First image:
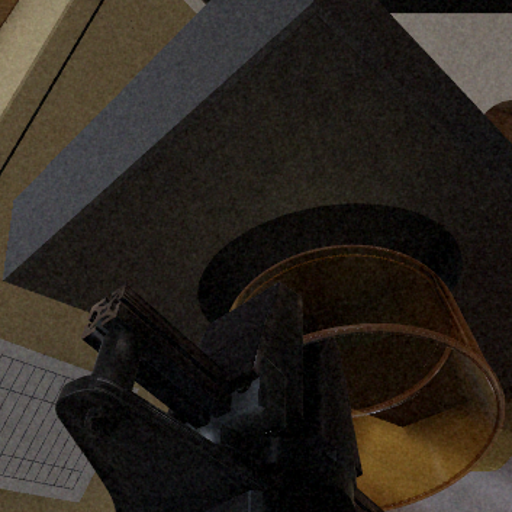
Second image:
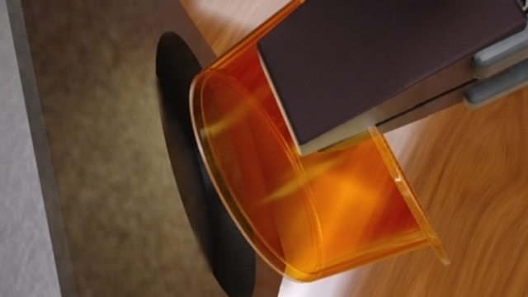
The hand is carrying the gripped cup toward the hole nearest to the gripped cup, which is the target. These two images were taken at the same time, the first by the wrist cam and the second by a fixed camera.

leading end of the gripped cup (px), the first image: (339, 339)
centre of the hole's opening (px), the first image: (329, 290)
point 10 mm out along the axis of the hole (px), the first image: (334, 316)
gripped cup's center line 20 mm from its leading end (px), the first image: (347, 383)
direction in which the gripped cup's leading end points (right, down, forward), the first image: [-0.05, -0.66, 0.75]
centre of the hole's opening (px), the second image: (216, 164)
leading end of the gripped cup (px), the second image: (262, 171)
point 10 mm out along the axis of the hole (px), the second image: (246, 155)
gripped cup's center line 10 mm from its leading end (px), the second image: (287, 157)
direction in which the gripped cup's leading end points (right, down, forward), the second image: [-0.84, 0.46, 0.29]
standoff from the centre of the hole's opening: 13.0 mm
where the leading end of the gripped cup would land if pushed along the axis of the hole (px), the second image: (226, 181)
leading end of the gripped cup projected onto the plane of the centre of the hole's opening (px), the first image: (334, 306)
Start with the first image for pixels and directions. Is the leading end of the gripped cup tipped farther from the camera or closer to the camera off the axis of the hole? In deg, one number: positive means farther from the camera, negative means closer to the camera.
18
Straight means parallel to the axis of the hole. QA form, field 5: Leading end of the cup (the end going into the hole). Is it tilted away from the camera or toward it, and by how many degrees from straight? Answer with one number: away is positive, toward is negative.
18°
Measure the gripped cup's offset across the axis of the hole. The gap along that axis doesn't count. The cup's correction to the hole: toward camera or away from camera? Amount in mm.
Toward camera, 10.4 mm.
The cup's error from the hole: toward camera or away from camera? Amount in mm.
Away from camera, 10.4 mm.
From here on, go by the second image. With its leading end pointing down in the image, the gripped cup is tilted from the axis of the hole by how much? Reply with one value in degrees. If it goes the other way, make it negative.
12
